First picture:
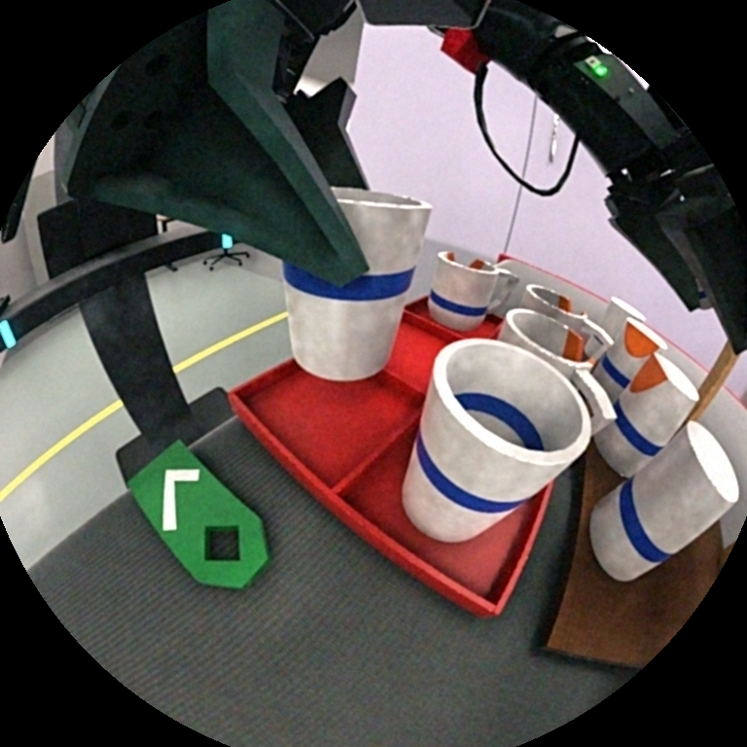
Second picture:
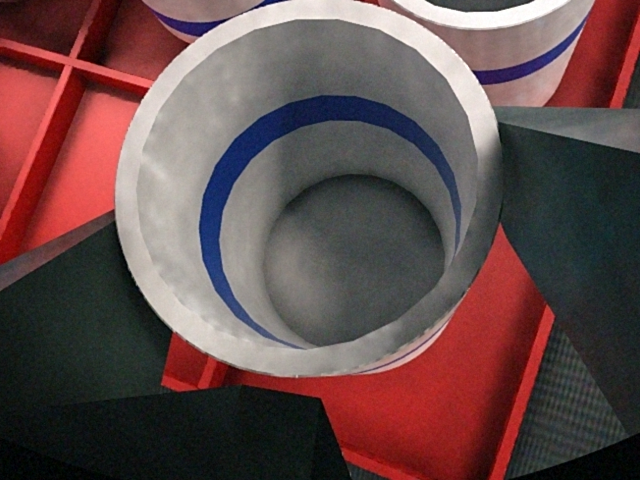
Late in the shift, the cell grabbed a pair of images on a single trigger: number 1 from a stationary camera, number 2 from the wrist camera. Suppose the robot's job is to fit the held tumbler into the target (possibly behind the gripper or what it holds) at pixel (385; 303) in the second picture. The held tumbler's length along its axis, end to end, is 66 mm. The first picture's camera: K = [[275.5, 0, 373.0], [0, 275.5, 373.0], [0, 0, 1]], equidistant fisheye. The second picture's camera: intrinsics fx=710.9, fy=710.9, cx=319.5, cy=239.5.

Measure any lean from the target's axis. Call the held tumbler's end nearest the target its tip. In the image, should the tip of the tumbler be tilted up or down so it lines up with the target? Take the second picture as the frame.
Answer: up
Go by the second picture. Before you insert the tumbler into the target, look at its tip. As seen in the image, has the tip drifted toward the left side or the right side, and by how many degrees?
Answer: The left side, 3 degrees
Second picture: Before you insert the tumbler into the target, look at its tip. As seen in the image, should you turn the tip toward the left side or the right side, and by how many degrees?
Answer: The right side, 3 degrees
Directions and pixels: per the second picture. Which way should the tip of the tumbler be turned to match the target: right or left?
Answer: Right
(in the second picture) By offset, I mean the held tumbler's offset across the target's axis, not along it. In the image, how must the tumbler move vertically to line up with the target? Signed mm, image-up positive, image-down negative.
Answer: -4 mm
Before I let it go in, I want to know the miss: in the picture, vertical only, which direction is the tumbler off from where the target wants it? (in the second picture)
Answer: Up
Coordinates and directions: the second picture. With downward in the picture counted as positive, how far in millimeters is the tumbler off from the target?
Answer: -4 mm
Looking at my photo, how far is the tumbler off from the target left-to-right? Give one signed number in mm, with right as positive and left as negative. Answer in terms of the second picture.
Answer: -2 mm
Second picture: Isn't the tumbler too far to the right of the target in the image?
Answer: No
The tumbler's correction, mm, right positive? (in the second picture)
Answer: 2 mm
